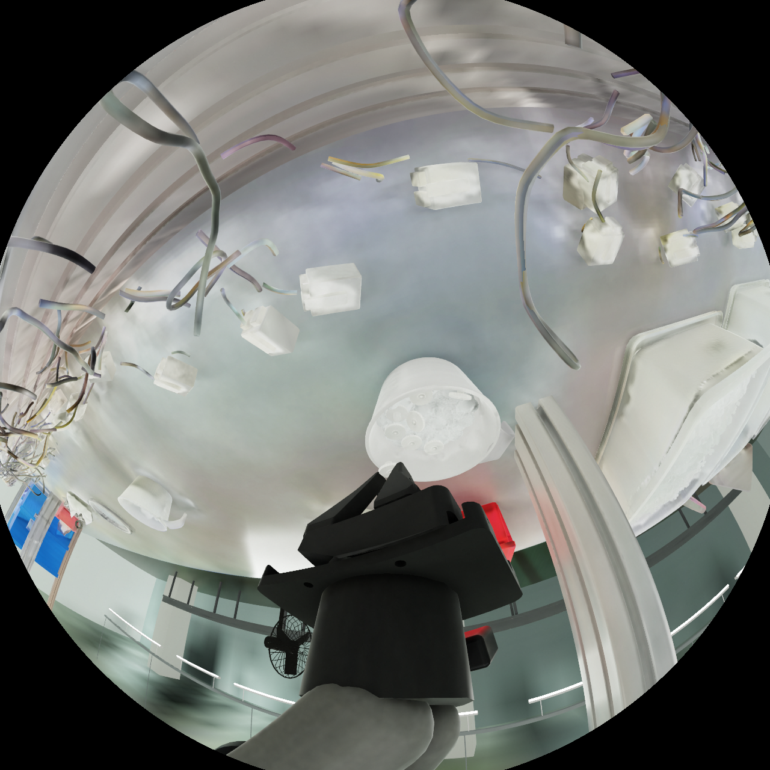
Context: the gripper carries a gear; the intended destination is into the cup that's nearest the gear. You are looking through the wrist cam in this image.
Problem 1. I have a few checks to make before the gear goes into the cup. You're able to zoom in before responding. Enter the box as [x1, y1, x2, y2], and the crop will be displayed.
[210, 290, 560, 640]
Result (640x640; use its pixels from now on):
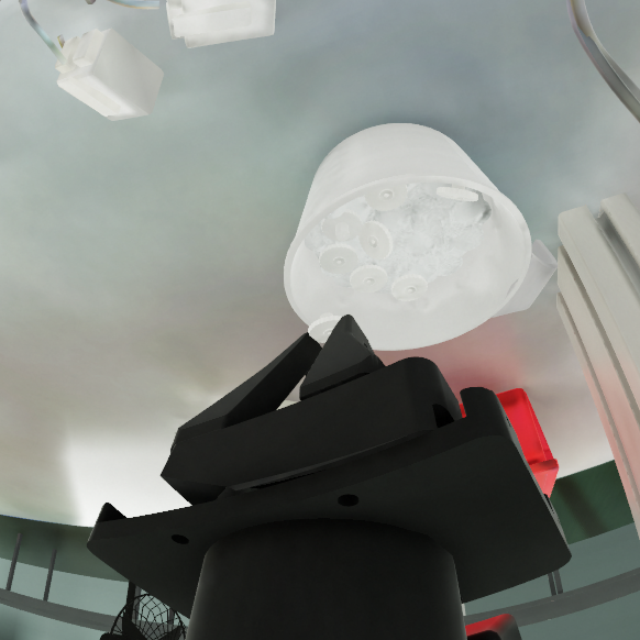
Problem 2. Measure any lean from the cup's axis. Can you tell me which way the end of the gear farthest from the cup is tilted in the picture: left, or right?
Right
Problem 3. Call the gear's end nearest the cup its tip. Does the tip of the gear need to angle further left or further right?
Further right
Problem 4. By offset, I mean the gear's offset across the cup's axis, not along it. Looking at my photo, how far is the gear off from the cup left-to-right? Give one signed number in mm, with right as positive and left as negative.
-33.0 mm
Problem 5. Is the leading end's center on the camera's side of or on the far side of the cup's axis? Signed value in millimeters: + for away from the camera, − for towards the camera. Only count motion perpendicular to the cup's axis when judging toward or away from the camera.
+11.7
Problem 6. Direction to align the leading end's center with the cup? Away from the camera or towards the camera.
Towards
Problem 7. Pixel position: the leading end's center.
(326, 316)
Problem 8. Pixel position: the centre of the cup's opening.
(411, 279)
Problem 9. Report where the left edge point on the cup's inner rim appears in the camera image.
(292, 292)
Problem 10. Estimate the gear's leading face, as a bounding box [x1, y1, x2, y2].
[319, 312, 333, 320]
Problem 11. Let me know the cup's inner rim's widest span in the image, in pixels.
239 px
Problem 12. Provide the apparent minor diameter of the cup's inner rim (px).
158 px
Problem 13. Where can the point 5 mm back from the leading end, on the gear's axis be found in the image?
(328, 327)
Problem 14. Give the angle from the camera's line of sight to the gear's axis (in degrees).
57 degrees
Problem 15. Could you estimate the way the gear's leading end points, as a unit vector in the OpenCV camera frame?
[-0.18, -0.64, 0.75]
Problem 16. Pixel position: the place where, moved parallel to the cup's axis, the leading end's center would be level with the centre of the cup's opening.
(326, 309)
